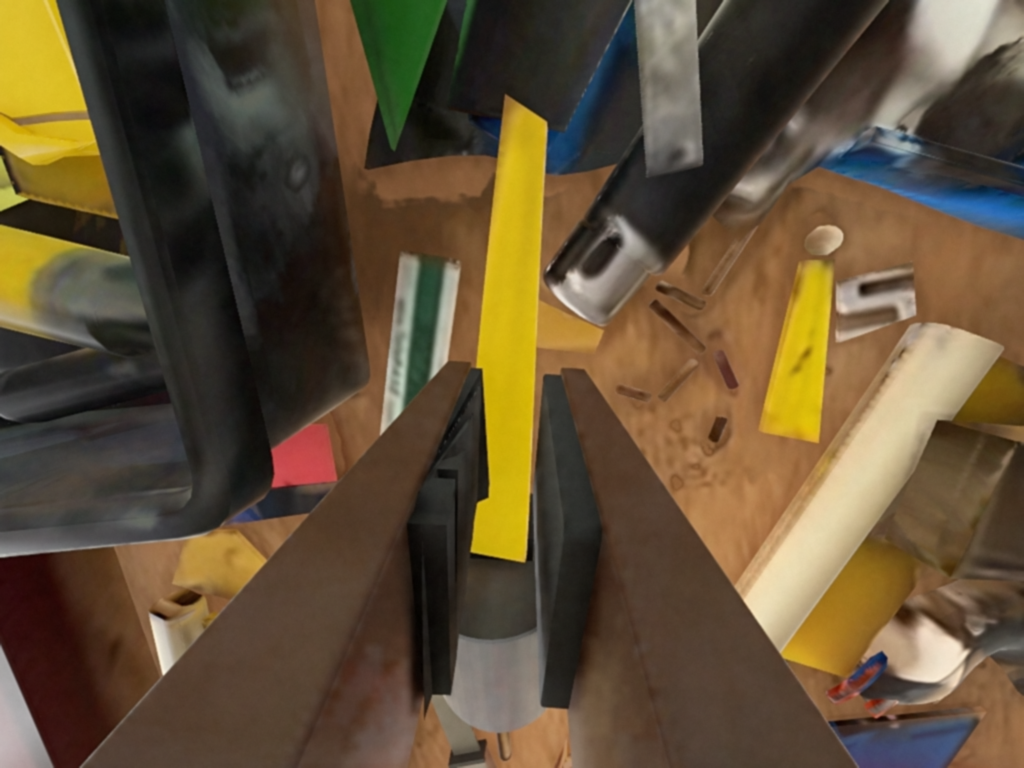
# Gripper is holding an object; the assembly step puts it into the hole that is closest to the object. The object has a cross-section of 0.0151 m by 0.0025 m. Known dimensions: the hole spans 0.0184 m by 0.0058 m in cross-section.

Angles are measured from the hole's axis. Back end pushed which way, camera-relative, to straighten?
Toward the camera.
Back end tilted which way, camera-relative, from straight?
Away from the camera.
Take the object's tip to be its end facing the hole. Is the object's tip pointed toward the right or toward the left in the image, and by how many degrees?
Toward the left, 7°
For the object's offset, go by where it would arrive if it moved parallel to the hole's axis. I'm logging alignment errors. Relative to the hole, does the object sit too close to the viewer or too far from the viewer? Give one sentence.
It sits too close to the viewer.
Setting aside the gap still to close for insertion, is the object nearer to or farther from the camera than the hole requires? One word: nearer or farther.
nearer
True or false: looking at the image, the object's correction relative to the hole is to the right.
True
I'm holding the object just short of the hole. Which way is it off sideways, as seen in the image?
Left.
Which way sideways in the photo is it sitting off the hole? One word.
left
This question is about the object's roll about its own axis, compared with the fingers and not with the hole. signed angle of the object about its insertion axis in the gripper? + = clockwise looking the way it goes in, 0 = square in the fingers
+7°
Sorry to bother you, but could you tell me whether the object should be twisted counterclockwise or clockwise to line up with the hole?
Counterclockwise
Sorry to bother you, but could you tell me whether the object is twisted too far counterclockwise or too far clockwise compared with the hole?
Clockwise
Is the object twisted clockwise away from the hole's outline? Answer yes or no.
Yes
